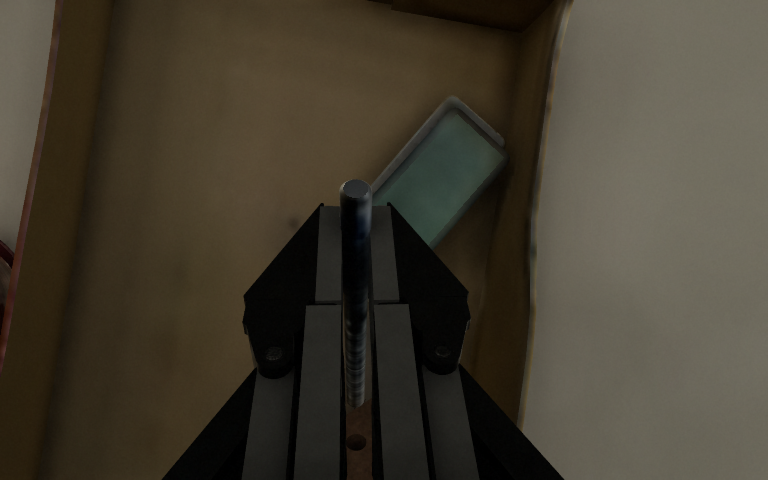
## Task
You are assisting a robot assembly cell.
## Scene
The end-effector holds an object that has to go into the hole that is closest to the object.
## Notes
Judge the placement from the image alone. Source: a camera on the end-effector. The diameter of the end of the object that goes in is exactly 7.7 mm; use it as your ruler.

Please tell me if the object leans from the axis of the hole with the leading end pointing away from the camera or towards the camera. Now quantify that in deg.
away, 21°
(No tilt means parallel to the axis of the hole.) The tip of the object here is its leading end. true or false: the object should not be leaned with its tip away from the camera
true
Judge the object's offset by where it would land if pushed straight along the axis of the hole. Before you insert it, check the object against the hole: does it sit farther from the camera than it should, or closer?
Farther
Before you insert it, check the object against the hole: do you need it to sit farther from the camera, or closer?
Closer
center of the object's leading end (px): (355, 399)
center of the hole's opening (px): (356, 442)
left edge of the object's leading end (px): (346, 399)
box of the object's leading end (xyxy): [346, 391, 364, 408]
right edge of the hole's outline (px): (366, 442)
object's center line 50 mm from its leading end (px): (355, 347)
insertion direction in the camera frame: [-0.03, 0.85, 0.53]
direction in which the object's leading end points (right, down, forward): [-0.04, 0.60, 0.80]
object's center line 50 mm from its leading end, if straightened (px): (355, 308)
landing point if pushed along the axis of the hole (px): (355, 421)
